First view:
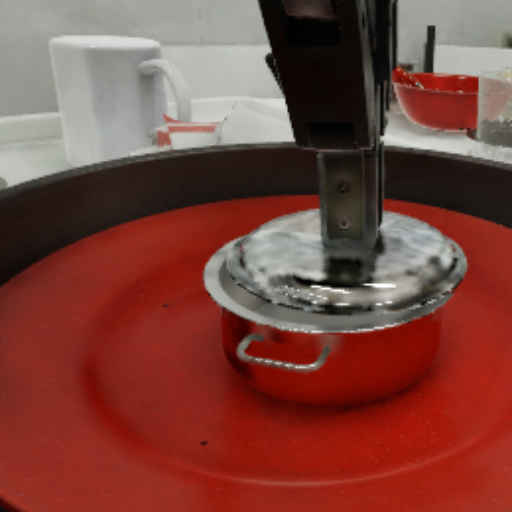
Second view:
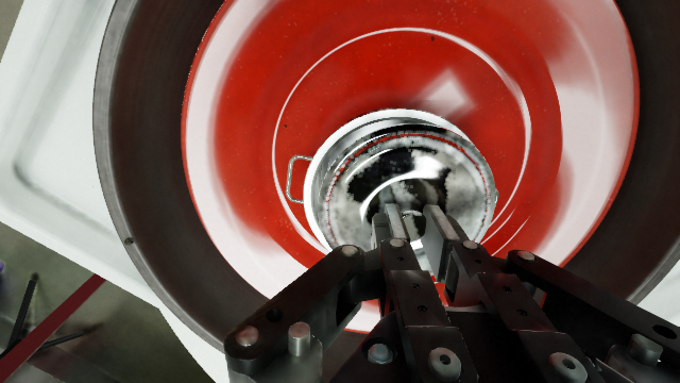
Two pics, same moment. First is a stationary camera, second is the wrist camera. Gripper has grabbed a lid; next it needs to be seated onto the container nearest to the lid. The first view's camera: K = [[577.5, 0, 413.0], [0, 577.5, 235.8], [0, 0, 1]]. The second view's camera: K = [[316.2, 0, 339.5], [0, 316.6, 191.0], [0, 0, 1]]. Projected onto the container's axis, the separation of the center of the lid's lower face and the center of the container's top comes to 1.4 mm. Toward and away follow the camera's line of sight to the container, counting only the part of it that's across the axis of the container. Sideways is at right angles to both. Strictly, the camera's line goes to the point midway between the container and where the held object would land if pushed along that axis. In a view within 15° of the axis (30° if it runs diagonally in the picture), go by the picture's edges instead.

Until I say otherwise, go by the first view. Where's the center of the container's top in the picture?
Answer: [334, 265]
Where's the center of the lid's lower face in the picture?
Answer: [350, 256]
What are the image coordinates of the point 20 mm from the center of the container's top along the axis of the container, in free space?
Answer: [335, 219]
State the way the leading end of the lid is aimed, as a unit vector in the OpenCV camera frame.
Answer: [-0.06, 0.92, 0.38]
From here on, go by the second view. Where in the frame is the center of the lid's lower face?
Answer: [405, 210]
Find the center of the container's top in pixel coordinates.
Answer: [393, 200]
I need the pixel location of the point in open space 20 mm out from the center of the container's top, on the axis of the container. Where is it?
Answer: [399, 218]
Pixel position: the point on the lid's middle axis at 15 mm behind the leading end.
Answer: [410, 224]
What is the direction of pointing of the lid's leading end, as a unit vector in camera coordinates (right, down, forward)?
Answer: [0.02, -0.42, 0.91]
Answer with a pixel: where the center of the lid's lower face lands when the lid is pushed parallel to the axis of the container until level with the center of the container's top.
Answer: [404, 209]
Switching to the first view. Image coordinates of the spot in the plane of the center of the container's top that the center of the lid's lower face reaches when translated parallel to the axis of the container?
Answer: [349, 259]
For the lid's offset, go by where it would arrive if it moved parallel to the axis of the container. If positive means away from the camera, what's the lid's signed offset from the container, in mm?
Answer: +5.8 mm
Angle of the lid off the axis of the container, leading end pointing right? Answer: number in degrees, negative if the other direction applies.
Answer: 0.2
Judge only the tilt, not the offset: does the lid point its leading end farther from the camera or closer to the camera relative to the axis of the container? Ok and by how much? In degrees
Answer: closer, 0.2°
